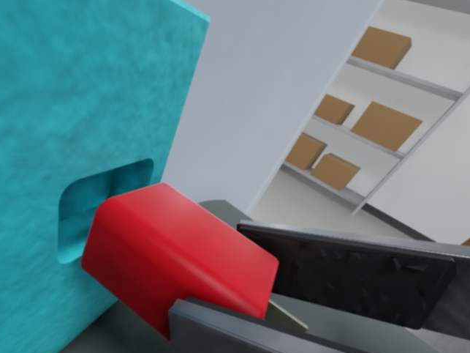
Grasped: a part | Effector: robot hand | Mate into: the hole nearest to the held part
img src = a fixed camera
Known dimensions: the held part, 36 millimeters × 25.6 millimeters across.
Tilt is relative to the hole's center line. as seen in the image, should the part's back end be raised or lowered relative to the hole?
it should be raised.

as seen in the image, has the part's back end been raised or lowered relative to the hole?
it's been lowered.

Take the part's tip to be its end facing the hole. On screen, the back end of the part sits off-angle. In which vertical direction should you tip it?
Up

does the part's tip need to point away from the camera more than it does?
yes

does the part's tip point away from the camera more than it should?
no

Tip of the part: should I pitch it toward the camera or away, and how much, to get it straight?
Away, 3°

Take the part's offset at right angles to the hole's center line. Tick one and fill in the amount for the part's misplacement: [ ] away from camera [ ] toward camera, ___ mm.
Away from camera, 4 mm

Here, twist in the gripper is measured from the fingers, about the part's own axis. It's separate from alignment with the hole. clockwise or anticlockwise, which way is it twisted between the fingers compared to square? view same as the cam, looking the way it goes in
clockwise

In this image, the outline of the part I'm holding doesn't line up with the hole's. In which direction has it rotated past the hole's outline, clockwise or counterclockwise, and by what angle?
Clockwise, 7°.
